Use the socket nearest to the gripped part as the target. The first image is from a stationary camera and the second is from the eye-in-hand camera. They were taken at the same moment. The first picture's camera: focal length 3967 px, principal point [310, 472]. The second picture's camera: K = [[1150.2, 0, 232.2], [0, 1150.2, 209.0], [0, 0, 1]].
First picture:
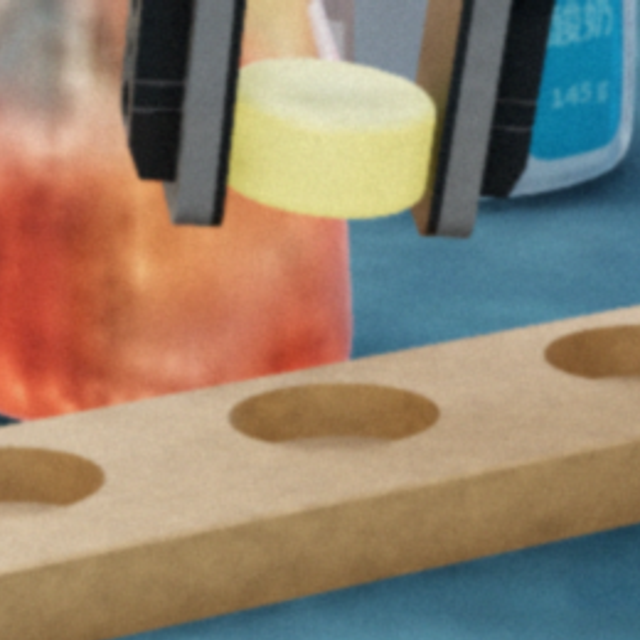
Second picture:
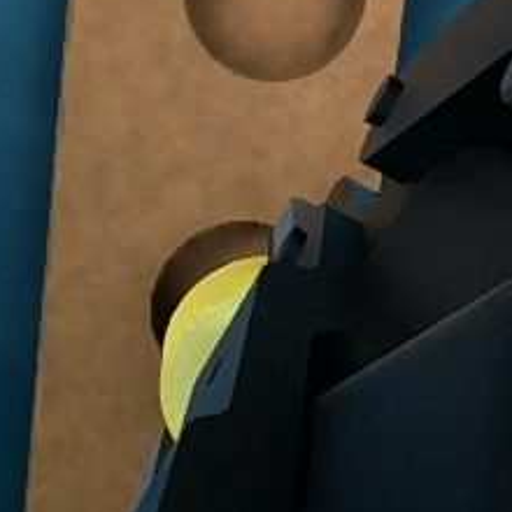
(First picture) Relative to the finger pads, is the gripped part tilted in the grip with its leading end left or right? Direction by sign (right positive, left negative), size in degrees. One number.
-1

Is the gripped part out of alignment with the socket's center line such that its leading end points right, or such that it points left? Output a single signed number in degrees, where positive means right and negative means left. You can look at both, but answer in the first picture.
-8

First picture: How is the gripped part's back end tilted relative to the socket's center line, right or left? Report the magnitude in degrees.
right, 8°

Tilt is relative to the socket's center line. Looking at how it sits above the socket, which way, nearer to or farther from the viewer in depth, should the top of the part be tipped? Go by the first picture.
Away from the viewer

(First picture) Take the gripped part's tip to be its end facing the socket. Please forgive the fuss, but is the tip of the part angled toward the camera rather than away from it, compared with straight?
No

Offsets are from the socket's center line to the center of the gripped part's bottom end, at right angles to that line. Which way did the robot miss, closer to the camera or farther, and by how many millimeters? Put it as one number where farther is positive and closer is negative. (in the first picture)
-4.1 mm

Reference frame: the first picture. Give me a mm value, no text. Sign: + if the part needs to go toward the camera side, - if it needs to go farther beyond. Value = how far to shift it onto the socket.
-4.1
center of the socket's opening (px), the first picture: [333, 414]
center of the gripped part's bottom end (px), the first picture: [319, 183]
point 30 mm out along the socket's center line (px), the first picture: [329, 211]
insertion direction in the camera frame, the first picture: [0.02, 0.95, 0.32]
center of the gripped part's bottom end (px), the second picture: [269, 354]
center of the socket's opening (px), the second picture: [239, 308]
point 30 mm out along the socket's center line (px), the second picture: [278, 365]
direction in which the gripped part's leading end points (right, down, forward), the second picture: [-0.02, -0.25, 0.97]
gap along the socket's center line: 35.2 mm
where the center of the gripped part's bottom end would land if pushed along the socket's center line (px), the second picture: [225, 289]
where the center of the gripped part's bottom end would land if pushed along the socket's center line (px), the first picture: [324, 423]

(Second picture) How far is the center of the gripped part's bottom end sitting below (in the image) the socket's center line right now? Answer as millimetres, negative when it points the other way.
-3.5

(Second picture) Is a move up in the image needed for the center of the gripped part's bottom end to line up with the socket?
no
